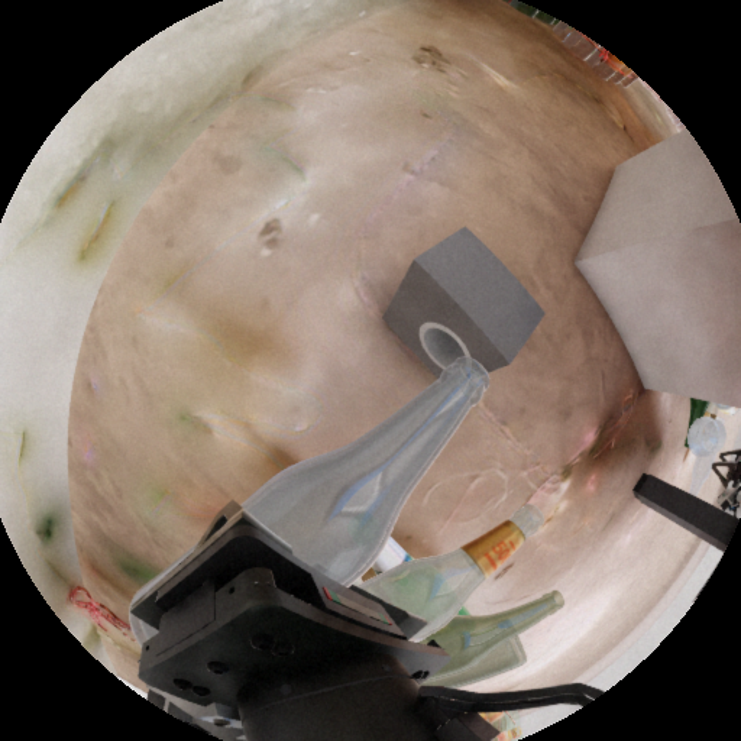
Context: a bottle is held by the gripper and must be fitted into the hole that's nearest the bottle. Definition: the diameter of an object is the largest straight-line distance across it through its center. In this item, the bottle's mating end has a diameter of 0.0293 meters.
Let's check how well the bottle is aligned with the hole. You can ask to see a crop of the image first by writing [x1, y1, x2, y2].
[370, 270, 640, 540]
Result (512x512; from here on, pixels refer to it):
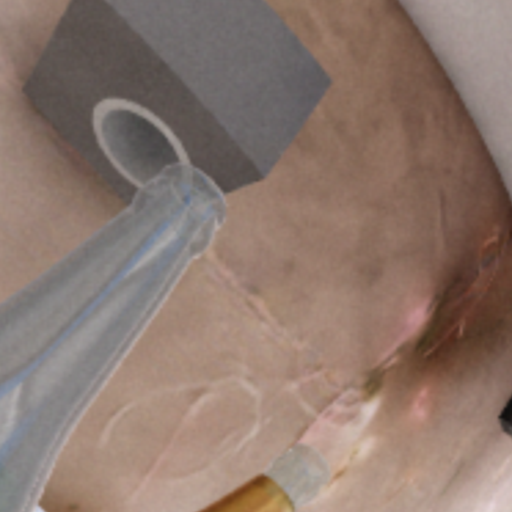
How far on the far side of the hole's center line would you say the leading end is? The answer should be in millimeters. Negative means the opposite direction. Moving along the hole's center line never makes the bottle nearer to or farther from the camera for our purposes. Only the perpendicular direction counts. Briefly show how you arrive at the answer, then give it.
Leading end at (196, 192), hole at (140, 151)
Gap along the axis ≈ 0.1 mm
Pushed straight in, it lands at (196, 192)
Its miss has a component of 8.9 px toward the camera
Scale that way ≈ 1.55 px/mm
Offset = 8.9 / 1.55 = 5.7 mm
=> -5.7
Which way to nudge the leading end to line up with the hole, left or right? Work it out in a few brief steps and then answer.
Leading end at (196, 192), hole at (140, 151)
Gap along the axis ≈ 0.1 mm
Pushed straight in, it lands at (196, 192)
Its miss has a component of 69.5 px right
Scale that way ≈ 2.95 px/mm
Offset = 69.5 / 2.95 = 23.6 mm
=> Left
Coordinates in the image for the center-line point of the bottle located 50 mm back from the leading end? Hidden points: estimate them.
(97, 300)
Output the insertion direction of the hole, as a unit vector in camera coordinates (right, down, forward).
[0.72, -0.63, 0.29]
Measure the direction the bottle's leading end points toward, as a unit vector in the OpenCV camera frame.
[0.72, -0.63, 0.29]
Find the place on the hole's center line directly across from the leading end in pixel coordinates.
(140, 151)
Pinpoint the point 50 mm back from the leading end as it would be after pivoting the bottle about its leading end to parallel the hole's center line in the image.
(98, 300)
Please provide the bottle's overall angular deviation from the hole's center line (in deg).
0°
